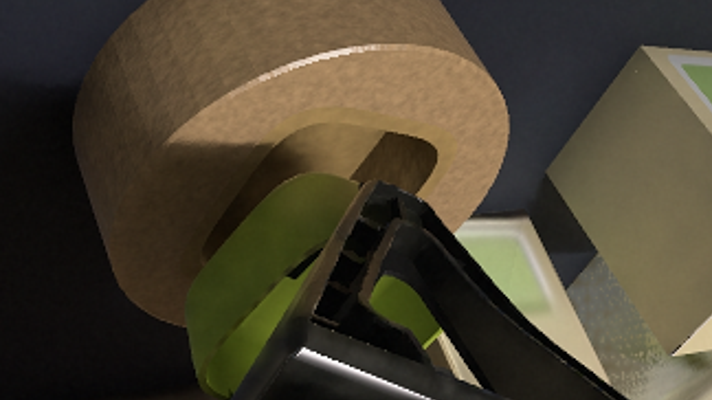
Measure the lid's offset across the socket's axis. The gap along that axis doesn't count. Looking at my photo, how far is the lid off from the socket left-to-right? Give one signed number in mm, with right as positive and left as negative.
-7.4 mm
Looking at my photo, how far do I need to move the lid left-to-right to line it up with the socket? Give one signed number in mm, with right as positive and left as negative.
+7.4 mm
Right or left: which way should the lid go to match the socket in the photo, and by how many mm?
Right, 7.4 mm
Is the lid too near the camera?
Yes
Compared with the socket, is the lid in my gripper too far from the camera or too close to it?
It's too close to the camera.
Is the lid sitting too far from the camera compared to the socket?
No
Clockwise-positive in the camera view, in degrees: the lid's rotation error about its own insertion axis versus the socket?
10.4°
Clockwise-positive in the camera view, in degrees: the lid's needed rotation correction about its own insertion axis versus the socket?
-10.4°
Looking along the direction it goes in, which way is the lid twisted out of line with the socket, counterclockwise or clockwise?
It's twisted 10.4° clockwise out of line.
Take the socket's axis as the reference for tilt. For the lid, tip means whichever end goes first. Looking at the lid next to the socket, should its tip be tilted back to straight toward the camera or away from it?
Its tip should be tilted back toward the camera.
